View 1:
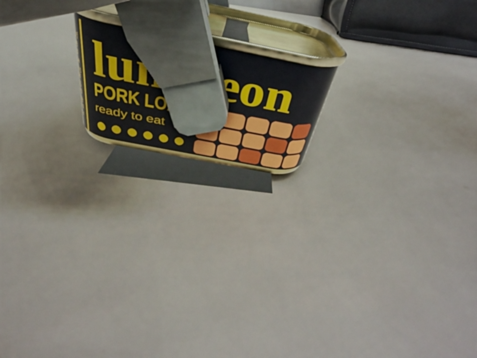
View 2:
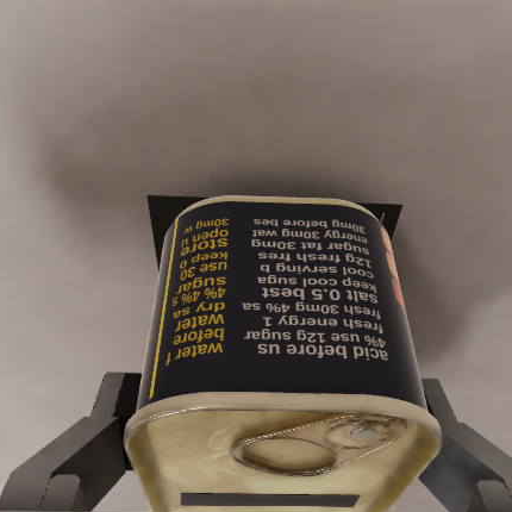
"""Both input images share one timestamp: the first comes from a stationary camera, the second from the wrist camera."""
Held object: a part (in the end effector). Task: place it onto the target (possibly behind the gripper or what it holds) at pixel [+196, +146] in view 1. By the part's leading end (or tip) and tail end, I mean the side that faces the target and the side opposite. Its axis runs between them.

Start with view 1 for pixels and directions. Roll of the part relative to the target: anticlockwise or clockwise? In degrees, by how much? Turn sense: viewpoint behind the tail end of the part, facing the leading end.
0 degrees

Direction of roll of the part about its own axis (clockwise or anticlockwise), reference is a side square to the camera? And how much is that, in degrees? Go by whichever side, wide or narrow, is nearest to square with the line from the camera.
clockwise, 3 degrees

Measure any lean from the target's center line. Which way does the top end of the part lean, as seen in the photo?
Right

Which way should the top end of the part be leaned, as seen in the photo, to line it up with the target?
Left
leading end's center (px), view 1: (199, 133)
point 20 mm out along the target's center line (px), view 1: (199, 107)
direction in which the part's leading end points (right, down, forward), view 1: [-0.19, 0.81, 0.56]
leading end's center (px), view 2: (268, 316)
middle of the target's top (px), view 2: (267, 294)
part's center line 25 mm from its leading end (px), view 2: (269, 398)
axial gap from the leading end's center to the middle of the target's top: 7.0 mm
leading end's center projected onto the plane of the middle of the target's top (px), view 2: (268, 296)
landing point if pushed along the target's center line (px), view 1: (198, 146)

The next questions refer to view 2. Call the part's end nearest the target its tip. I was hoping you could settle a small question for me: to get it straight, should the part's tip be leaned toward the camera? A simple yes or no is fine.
No

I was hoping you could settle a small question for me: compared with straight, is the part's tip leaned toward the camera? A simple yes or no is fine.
Yes
